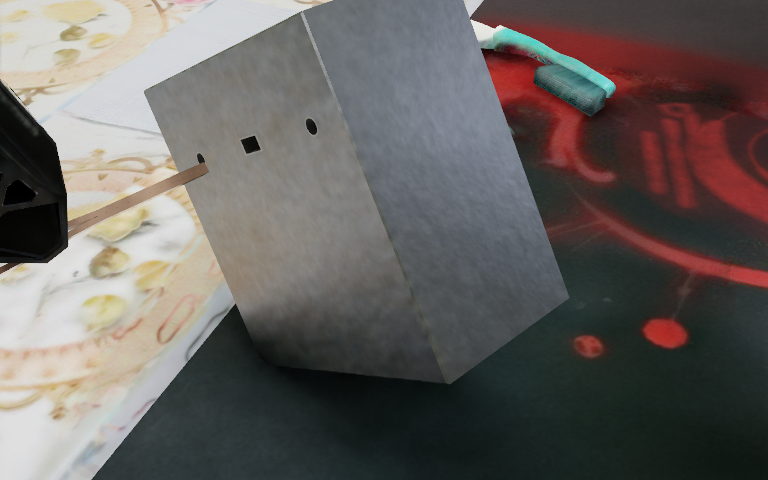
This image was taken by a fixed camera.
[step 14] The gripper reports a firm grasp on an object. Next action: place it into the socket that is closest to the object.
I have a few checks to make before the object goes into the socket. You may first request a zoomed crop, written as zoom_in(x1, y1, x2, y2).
zoom_in(70, 80, 280, 290)
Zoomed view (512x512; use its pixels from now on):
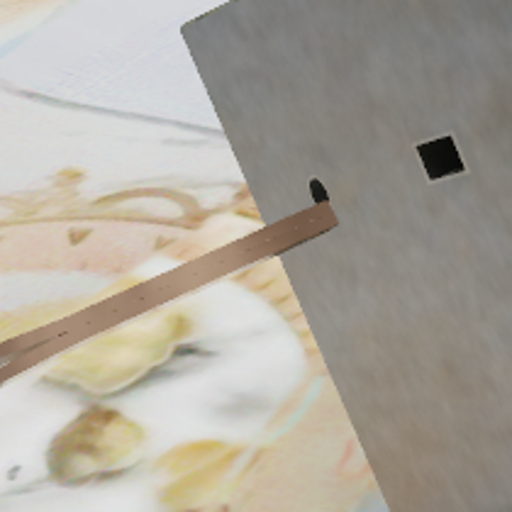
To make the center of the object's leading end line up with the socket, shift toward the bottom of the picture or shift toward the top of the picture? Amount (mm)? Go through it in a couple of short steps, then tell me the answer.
Leading end at (327, 215), socket at (440, 158)
Gap along the axis ≈ 13.1 mm
Pushed straight in, it lands at (441, 166)
Its miss has a component of 7.4 px toward the bottom of the picture
Scale that way ≈ 10.56 px/mm
Offset = 7.4 / 10.56 = 0.7 mm
=> Up, 0.7 mm
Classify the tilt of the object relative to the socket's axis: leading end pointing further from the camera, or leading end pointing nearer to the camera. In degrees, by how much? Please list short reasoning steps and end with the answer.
If it were straight, the object would be seen about 64° from end-on
It's seen about 65° from end-on
Its rear end leans 65 - 64 = 1° further from the camera, so its leading end points nearer to the camera
=> Nearer, 1°
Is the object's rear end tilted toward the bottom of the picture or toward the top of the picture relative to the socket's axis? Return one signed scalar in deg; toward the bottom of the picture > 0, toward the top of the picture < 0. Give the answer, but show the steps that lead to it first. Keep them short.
Leading end at (327, 215)
20 mm back along its center line: (137, 303)
If it were straight, that would be at (137, 298)
The difference has a component of 4.4 px toward the bottom of the picture
At about 11.53 px/mm, that's 4.4 / 11.53 = 0.4 mm
Its rear end leans asin(0.4 / 20) = 1° that way, so its leading end points toward the top of the picture
=> 1
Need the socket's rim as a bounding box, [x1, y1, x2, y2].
[415, 135, 465, 180]
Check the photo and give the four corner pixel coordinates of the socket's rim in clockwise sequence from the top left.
(415, 146), (450, 135), (465, 170), (430, 180)
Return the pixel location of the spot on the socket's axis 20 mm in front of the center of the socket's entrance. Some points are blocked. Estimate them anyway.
(262, 235)
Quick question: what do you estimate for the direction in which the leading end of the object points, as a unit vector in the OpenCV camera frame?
[0.73, -0.43, 0.54]
